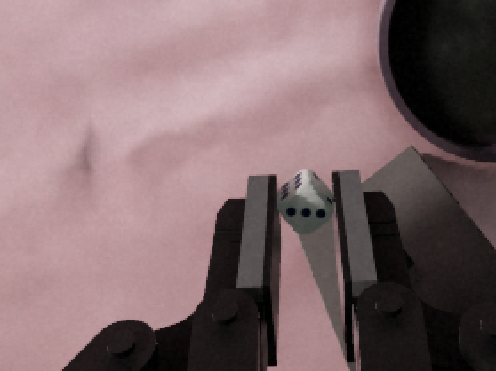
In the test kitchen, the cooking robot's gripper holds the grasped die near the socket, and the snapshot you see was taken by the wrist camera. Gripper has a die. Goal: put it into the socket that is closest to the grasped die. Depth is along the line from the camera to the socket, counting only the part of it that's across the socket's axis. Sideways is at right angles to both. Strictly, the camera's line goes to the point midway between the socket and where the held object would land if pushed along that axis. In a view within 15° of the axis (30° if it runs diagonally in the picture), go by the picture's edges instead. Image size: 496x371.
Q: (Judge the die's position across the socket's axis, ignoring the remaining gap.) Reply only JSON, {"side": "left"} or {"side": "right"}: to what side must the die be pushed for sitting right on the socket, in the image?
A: {"side": "right"}
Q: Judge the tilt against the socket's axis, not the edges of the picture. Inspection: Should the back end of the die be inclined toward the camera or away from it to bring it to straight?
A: The back end should be inclined 11.3° toward the camera.
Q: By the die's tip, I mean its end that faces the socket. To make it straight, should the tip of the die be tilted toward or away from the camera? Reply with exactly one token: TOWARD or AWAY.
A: AWAY
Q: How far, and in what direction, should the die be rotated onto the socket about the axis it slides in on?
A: 7.4 degrees counterclockwise
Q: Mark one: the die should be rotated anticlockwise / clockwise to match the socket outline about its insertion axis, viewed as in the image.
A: anticlockwise
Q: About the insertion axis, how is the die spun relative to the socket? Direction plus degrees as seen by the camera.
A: CW 7.4°
